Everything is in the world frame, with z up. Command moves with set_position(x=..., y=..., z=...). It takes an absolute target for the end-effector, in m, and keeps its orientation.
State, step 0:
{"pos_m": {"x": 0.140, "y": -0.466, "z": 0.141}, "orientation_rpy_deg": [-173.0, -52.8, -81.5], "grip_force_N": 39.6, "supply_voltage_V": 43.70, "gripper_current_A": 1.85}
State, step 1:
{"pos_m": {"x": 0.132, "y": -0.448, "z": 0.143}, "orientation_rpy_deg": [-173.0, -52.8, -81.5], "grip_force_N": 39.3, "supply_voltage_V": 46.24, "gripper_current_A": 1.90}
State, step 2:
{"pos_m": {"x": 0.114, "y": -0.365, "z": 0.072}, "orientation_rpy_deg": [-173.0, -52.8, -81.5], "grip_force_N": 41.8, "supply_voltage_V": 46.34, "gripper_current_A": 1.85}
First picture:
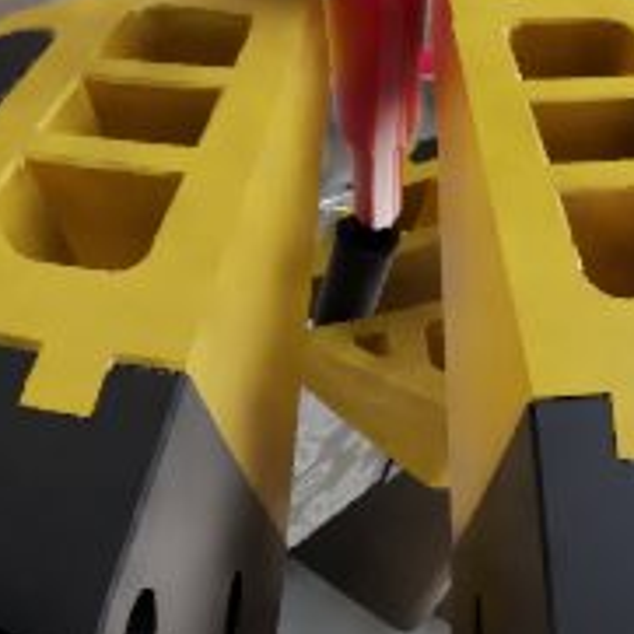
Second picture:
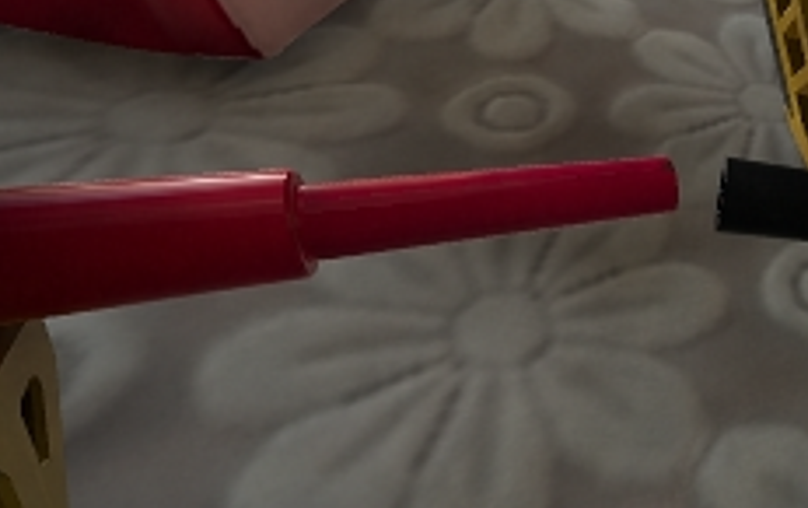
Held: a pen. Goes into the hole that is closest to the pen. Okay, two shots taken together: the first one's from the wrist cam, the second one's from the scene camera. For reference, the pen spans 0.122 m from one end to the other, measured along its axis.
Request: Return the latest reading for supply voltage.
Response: 46.34 V
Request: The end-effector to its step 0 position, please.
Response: set_position(x=0.140, y=-0.466, z=0.141)
